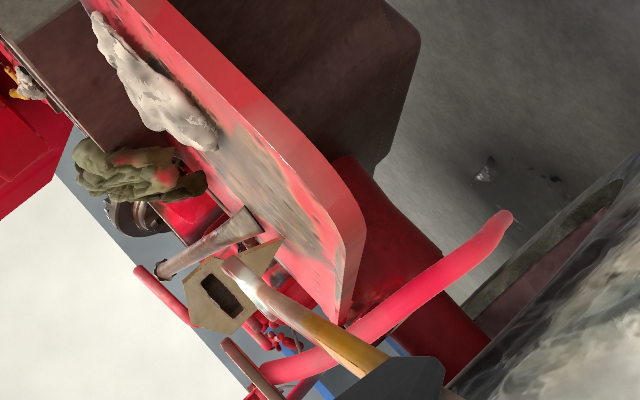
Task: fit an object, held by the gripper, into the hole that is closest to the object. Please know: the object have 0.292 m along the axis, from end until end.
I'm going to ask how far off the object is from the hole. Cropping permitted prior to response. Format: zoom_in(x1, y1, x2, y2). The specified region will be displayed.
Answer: zoom_in(170, 200, 340, 370)
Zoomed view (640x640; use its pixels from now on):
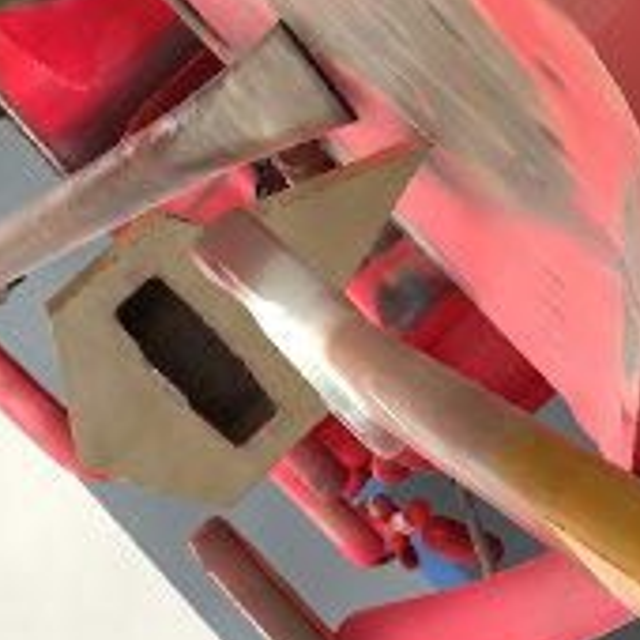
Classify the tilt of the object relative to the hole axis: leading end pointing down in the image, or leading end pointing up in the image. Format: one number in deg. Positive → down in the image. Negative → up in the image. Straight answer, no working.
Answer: -3
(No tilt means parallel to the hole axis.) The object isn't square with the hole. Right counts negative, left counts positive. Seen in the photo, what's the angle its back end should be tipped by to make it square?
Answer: 5°
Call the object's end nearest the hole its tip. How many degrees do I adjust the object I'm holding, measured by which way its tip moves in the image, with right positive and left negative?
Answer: 5°
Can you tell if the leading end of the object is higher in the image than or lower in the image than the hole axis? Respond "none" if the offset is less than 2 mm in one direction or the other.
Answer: Higher
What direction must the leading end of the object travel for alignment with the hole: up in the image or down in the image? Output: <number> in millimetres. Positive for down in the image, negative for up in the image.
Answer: 25.8
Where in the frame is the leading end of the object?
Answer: [286, 316]
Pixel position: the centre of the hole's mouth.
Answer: [196, 361]
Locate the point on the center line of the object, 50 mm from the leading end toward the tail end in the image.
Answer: [384, 379]
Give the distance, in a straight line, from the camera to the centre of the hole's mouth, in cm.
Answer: 51.5 cm
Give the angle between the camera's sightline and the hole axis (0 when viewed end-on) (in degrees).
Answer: 7 deg
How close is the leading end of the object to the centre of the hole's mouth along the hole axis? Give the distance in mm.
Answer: Unclear when looking along the axis: about 195 to 248 mm. A side view would help.
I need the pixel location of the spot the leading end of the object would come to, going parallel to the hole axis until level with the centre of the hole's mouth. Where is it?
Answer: [169, 240]
